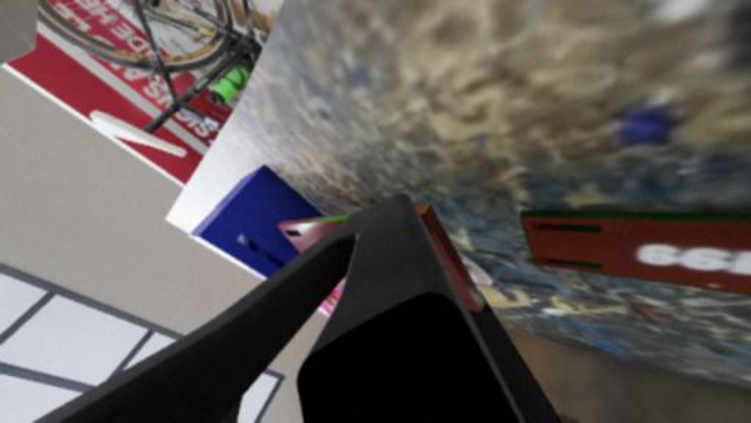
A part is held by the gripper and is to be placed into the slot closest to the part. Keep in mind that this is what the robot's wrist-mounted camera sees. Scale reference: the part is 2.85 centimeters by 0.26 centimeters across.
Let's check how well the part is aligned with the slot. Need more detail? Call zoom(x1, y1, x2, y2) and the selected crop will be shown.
zoom(180, 63, 540, 423)
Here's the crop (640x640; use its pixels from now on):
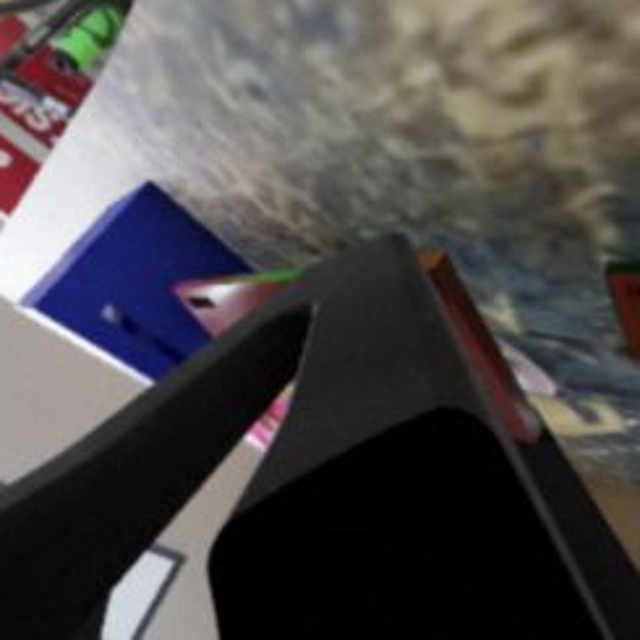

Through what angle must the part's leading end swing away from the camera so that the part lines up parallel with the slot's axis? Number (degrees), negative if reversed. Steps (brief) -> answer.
If it were straight, the part would be seen about 24° from end-on
It's seen about 23° from end-on
Its tail end leans 24 - 23 = 1° toward the camera, so its leading end points away from the camera
So: -1

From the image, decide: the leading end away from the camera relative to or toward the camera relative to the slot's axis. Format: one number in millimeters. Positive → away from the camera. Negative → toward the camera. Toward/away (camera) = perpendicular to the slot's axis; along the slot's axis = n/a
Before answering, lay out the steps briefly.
Leading end at [213, 328], slot at [147, 337]
Gap along the axis ≈ 33.4 mm
Pushed straight in, it lands at [167, 323]
Its miss has a component of 16.4 px away from the camera
Scale that way ≈ 3.35 px/mm
Offset = 16.4 / 3.35 = 4.9 mm
So: 4.9

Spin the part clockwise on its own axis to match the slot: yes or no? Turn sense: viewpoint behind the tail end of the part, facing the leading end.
No

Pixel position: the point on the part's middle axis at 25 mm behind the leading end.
[261, 333]

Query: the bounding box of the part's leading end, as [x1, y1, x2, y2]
[171, 282, 250, 371]

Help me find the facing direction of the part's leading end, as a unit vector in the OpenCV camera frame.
[-0.63, 0.07, 0.77]

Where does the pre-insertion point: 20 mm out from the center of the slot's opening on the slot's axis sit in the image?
[170, 342]

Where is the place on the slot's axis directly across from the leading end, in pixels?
[190, 345]

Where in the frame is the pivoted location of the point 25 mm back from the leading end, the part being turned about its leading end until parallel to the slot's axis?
[263, 334]
